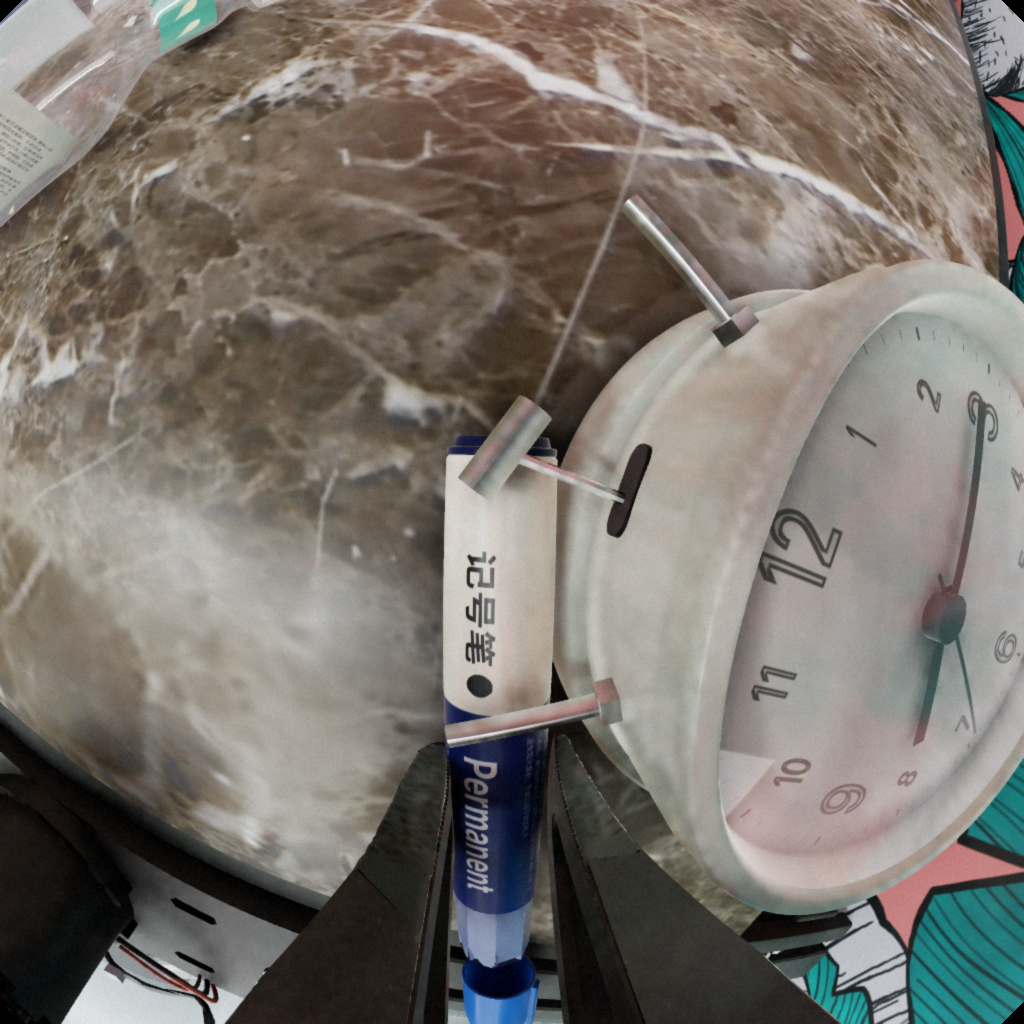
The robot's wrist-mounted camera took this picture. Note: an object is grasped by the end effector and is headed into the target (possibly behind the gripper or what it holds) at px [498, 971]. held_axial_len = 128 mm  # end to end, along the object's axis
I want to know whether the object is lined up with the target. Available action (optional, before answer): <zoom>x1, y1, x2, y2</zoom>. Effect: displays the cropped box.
<zoom>330, 714, 640, 1024</zoom>
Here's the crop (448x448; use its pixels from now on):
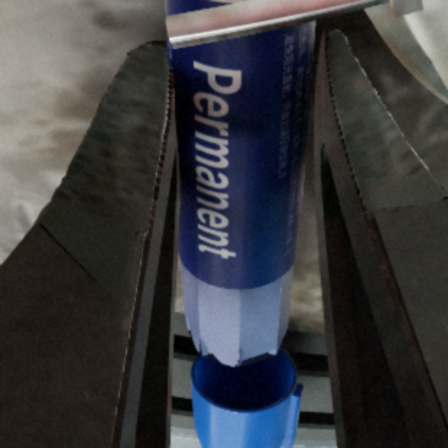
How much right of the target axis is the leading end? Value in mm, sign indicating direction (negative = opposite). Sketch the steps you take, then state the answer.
Leading end at (237, 329), target at (244, 372)
Gap along the axis ≈ 14.2 mm
Pushed straight in, it lands at (236, 366)
Its miss has a component of 8.1 px left
Scale that way ≈ 5.13 px/mm
Offset = 8.1 / 5.13 = 1.6 mm
Answer: -1.6
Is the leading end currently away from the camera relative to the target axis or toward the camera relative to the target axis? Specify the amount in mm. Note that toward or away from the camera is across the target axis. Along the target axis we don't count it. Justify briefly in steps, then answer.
Leading end at (237, 329), target at (244, 372)
Gap along the axis ≈ 14.2 mm
Pushed straight in, it lands at (236, 366)
Its miss has a component of 5.9 px away from the camera
Scale that way ≈ 3.71 px/mm
Offset = 5.9 / 3.71 = 1.6 mm
Answer: away, 1.6 mm
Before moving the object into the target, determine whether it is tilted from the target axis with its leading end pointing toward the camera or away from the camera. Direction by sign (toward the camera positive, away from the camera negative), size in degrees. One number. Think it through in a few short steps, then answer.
If it were straight, the object would be seen about 36° from end-on
It's seen about 33° from end-on
Its rear end leans 36 - 33 = 3° toward the camera, so its leading end points away from the camera
Answer: -3
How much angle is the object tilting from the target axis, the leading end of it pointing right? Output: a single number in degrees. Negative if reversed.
+1
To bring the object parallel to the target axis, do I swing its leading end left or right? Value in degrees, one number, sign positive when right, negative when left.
-1
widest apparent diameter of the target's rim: 98 px
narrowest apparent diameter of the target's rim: 70 px
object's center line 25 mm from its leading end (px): (238, 255)
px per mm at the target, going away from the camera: 3.7
